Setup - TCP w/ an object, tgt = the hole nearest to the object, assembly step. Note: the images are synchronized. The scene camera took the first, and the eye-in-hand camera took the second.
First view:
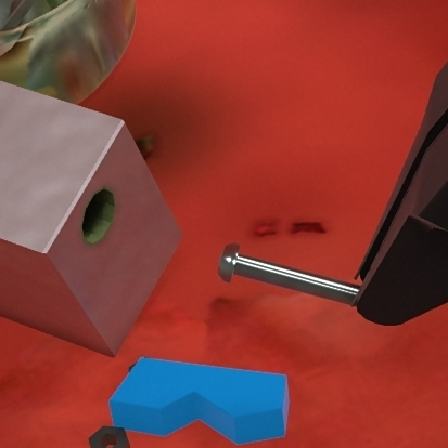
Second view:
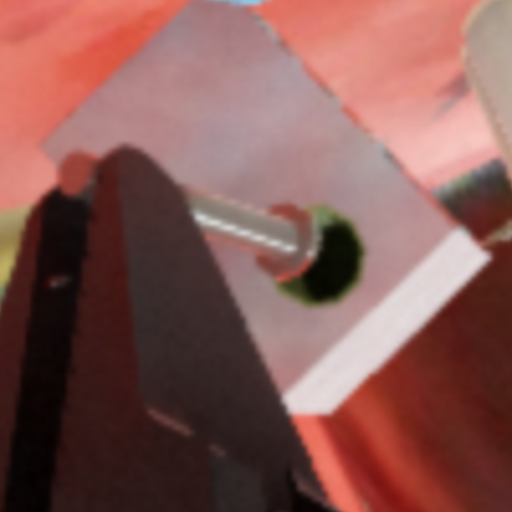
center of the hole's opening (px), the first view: (98, 216)
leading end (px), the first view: (219, 259)
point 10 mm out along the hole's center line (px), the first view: (152, 234)
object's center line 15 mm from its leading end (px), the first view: (315, 285)
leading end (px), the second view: (298, 244)
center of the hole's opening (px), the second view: (315, 255)
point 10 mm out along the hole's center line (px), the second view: (296, 247)
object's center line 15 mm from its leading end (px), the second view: (189, 210)
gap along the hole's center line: 23 mm
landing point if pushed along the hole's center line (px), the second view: (344, 265)
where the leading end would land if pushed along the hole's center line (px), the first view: (89, 215)
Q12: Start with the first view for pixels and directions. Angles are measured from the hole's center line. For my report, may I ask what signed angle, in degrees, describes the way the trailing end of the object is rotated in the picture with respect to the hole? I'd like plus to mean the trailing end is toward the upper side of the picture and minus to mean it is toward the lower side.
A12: +4°
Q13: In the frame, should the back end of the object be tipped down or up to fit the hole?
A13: down
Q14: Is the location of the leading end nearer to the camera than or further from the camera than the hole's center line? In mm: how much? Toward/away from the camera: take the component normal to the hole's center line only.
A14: nearer, 3 mm
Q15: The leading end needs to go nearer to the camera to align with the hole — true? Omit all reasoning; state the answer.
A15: no
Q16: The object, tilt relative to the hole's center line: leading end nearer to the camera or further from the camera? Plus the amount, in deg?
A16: nearer, 25 degrees
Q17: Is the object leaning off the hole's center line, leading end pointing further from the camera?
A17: no
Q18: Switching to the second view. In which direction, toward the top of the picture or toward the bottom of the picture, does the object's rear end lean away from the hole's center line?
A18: up
